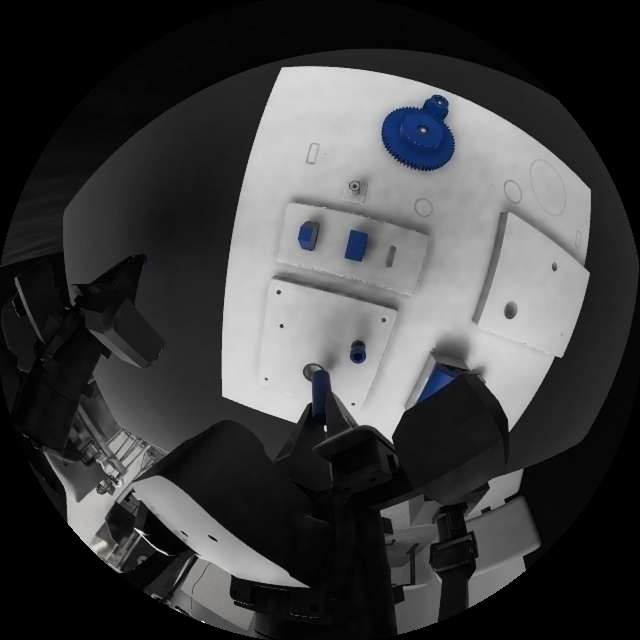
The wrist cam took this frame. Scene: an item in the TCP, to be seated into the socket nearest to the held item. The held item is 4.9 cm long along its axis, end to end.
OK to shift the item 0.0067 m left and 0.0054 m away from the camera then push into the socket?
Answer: Not yet. Tilt the item's rear end 14 degrees left and 4 degrees towards the camera, pivoting on its leading end. Then make that move, and guide it straight in.
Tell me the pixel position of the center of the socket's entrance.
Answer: (313, 373)
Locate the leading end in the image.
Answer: (320, 376)
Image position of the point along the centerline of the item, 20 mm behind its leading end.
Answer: (321, 392)
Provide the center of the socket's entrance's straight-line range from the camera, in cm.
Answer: 21.0 cm
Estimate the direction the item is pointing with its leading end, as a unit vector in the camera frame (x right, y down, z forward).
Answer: [-0.05, -0.43, 0.90]
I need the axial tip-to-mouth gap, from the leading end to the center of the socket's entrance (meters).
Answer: 0.0094
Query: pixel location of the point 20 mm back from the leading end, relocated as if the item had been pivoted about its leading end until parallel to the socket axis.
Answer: (316, 389)
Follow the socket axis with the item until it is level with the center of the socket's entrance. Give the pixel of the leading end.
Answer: (322, 371)
